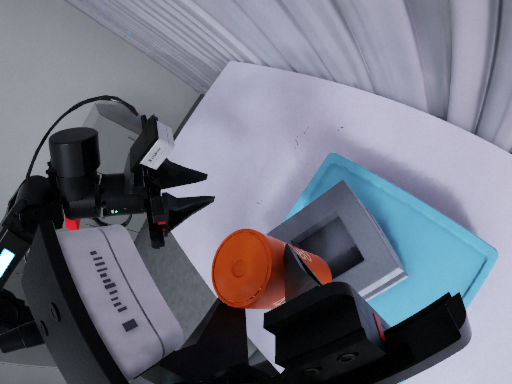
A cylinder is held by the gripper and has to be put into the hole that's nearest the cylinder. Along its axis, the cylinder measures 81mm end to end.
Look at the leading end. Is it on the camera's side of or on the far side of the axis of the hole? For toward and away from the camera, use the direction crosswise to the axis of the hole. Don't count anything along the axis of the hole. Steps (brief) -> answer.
Leading end at x=305, y=281, hole at x=325, y=250
Gap along the axis ≈ 10.9 mm
Pushed straight in, it lands at x=311, y=282
Its miss has a component of 7.8 px away from the camera
Scale that way ≈ 1.09 px/mm
Offset = 7.8 / 1.09 = 7.2 mm
Answer: Far side
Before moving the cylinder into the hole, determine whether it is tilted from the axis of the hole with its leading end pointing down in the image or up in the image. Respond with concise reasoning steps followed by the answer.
Leading end at x=305, y=281
50 mm back along its center line: x=270, y=274
If it were straight, that would be at x=273, y=280
The difference has a component of 4.7 px up in the image
At about 1.52 px/mm, that's 4.7 / 1.52 = 3.1 mm
Its rear end leans asin(3.1 / 50) = 4° that way, so its leading end points down in the image
Answer: Down
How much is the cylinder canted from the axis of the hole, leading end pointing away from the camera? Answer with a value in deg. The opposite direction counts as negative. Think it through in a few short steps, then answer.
If it were straight, the cylinder would be seen about 24° from end-on
It's seen about 28° from end-on
Its rear end leans 28 - 24 = 4° away from the camera, so its leading end points towards the camera
Answer: -4
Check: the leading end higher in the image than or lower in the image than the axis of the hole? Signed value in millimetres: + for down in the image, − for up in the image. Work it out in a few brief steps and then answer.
Leading end at x=305, y=281, hole at x=325, y=250
Gap along the axis ≈ 10.9 mm
Pushed straight in, it lands at x=311, y=282
Its miss has a component of 34.0 px down in the image
Scale that way ≈ 1.18 px/mm
Offset = 34.0 / 1.18 = 28.8 mm
Answer: 28.8
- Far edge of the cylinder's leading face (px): x=282, y=276
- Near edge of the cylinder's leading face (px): x=331, y=287
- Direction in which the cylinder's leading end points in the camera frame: [0.62, 0.37, 0.69]
